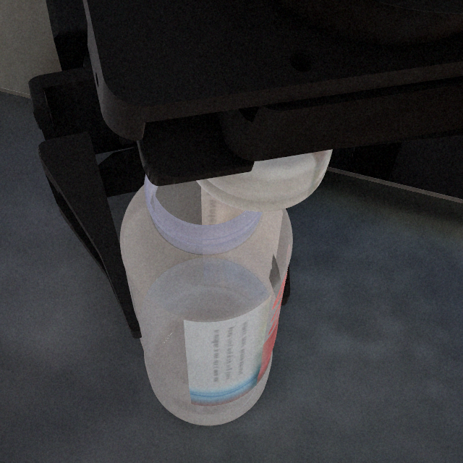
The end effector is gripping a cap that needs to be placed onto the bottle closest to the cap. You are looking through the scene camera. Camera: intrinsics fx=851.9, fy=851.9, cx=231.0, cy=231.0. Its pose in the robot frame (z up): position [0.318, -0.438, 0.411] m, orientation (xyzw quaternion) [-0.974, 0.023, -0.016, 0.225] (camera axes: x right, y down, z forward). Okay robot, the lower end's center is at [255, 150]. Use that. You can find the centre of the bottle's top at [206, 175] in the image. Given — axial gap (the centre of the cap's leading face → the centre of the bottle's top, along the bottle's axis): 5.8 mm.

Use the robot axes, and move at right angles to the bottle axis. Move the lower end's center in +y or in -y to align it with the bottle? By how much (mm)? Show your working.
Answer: Move right ≈ -14.1 mm, along [1.00, -0.08, 0.00]
Move away from the camera ≈ -5.4 mm, along [0.08, 1.00, 0.00]
y: -14.1 × -0.08 + -5.4 × 1.0 = -4.3 mm
=> -y, 4.3 mm
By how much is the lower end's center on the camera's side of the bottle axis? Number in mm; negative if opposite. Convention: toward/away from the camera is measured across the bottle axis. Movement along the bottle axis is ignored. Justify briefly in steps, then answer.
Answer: Lower end at [255, 150], bottle at [206, 175]
Gap along the axis ≈ 5.8 mm
Pushed straight on, it lands at [254, 161]
Its miss has a component of 16.0 px away from the camera
Scale that way ≈ 2.96 px/mm
Offset = 16.0 / 2.96 = 5.4 mm
=> -5.4
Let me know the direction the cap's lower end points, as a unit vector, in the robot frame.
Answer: [-0.10, -0.03, -0.99]
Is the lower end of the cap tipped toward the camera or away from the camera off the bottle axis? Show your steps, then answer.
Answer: If it were straight, the cap would be seen about 32° from end-on
It's seen about 34° from end-on
Its tail end leans 34 - 32 = 2° away from the camera, so its lower end points toward the camera
=> Toward
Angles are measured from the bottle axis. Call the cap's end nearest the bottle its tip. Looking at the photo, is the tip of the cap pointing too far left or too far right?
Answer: It's pointing too far left.
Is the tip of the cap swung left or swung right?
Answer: It's swung left.
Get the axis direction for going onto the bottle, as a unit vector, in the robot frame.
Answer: [0.00, 0.00, -1.00]
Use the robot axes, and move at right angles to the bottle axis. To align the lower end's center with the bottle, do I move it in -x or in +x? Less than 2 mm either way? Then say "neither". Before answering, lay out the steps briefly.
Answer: Move right ≈ -14.1 mm, along [1.00, -0.08, 0.00]
Move away from the camera ≈ -5.4 mm, along [0.08, 1.00, 0.00]
x: -14.1 × 1.0 + -5.4 × 0.08 = -14.5 mm
=> -x
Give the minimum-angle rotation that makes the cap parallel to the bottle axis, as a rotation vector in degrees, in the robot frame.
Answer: [1, -6, 0]
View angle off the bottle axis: 30°
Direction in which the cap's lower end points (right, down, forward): [-0.12, 0.46, 0.88]
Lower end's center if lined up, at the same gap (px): [205, 165]
